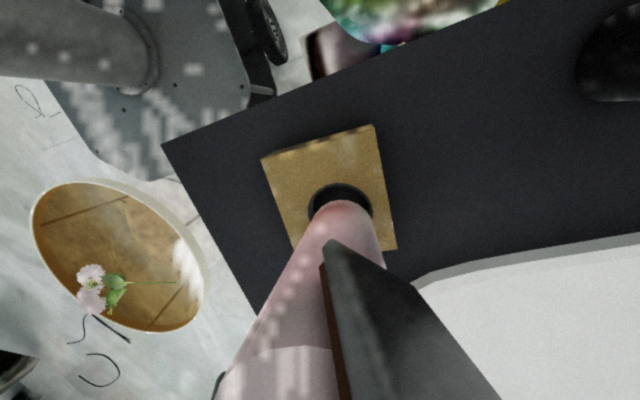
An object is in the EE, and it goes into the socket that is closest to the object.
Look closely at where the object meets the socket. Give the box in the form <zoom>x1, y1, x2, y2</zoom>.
<zoom>150, 70, 480, 400</zoom>
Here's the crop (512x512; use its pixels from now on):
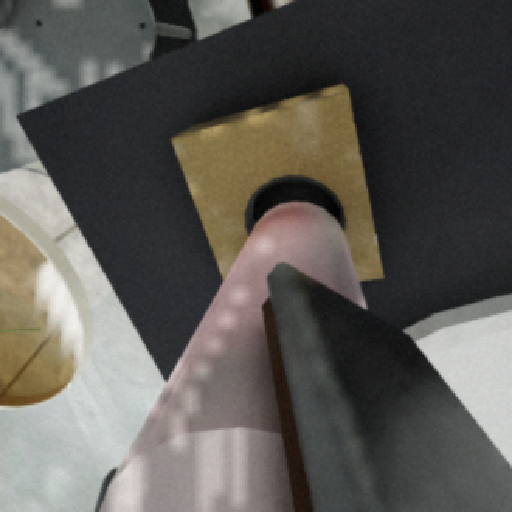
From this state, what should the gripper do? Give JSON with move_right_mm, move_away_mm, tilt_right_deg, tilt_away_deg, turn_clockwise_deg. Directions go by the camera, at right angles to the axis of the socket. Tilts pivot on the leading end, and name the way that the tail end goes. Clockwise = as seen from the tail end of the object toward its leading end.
{"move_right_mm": -3.0, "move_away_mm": -6.7, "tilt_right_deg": 0, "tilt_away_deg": 11, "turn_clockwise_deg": 0}
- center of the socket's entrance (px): (294, 223)
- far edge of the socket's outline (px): (288, 263)
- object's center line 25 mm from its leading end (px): (295, 271)
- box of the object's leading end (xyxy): [250, 201, 346, 292]
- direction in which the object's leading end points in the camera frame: [0.13, -0.20, 0.97]
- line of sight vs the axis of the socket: 26.1°
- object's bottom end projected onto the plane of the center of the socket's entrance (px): (298, 237)
